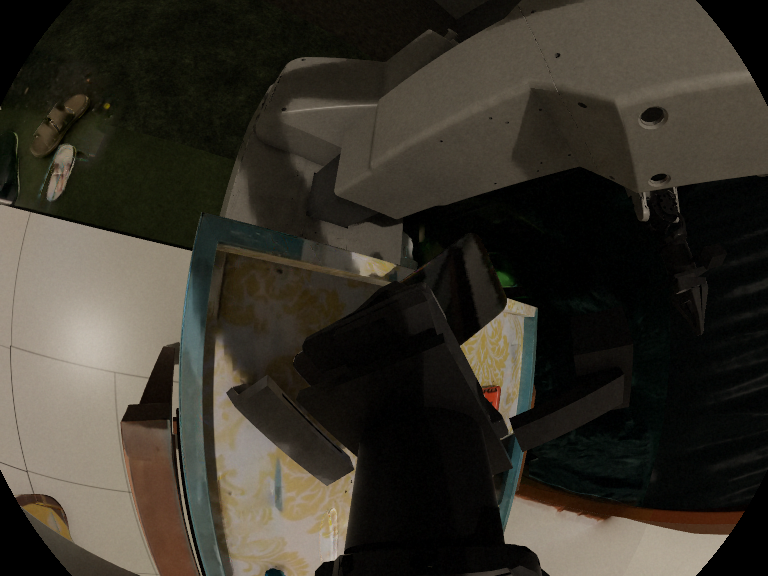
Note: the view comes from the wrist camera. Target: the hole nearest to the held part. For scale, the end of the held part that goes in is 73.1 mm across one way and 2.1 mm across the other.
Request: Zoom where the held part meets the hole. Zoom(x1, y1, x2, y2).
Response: zoom(140, 176, 540, 576)
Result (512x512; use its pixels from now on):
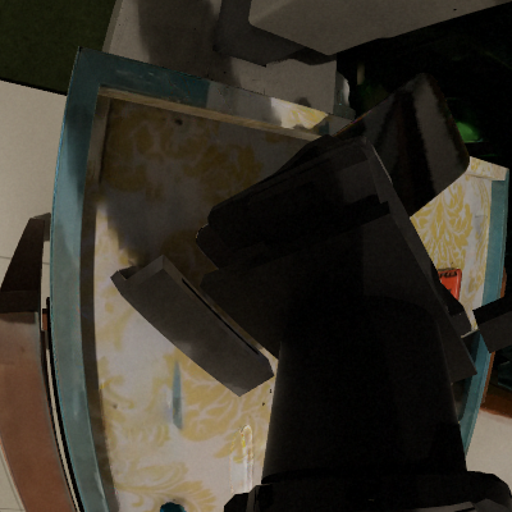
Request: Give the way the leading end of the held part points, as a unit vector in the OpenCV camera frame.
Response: [-0.81, 0.57, -0.10]
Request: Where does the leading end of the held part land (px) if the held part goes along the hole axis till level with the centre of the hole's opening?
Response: (204, 297)
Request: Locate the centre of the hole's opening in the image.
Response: (223, 321)
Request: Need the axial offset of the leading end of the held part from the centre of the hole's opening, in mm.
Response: 18.0
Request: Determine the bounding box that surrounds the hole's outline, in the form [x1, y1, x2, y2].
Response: [181, 277, 259, 356]
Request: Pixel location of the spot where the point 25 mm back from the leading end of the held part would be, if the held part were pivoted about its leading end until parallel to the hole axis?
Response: (264, 257)
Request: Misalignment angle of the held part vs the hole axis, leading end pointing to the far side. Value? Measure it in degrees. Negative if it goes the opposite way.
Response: +4
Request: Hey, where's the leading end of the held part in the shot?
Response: (229, 281)
